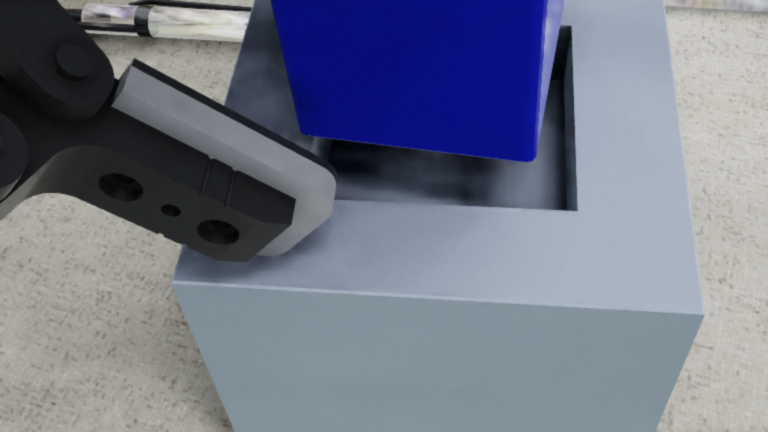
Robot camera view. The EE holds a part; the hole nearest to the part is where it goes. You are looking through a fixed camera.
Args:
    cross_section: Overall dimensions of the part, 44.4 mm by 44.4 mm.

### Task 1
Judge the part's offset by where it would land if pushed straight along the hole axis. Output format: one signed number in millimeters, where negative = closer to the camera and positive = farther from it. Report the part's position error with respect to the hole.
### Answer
7.9

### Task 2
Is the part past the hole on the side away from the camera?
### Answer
Yes

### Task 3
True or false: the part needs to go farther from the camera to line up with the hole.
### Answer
False

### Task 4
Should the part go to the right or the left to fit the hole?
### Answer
It should go to the right.

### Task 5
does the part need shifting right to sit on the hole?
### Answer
yes

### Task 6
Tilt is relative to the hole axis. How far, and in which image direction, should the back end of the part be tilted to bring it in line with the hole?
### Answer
2° to the right

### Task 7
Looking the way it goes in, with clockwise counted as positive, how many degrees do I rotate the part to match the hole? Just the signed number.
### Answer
-8
